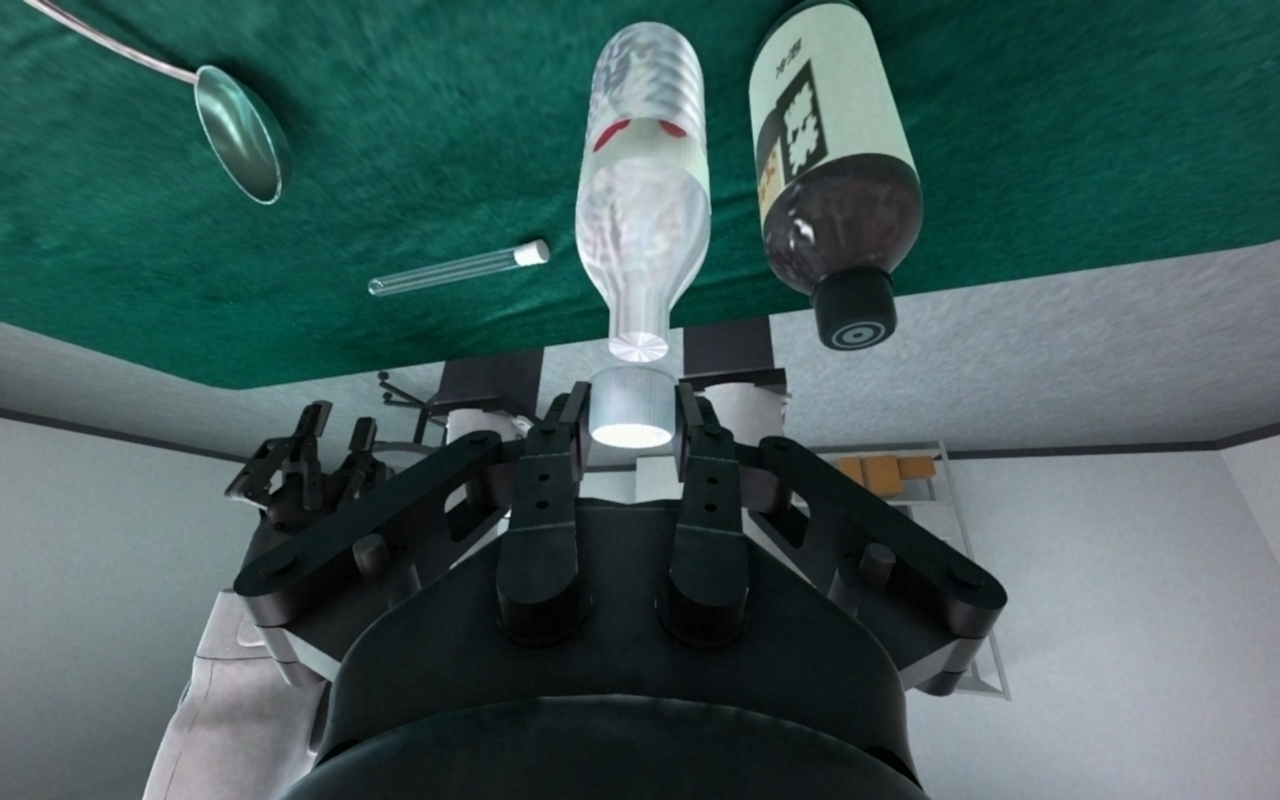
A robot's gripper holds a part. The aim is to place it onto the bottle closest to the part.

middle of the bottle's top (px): (638, 348)
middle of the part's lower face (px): (633, 382)
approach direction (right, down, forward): [0.03, -0.93, 0.37]
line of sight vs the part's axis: 65°
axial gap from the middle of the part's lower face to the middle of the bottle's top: 22.3 mm
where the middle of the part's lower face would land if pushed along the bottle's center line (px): (635, 332)
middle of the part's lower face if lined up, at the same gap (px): (636, 395)

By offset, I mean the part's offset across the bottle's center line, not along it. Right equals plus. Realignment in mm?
1.6 mm

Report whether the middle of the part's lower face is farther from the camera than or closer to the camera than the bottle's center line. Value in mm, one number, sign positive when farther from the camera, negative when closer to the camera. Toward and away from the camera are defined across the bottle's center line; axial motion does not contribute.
-13.0

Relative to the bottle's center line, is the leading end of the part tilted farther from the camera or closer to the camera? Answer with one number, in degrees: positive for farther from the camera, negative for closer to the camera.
1
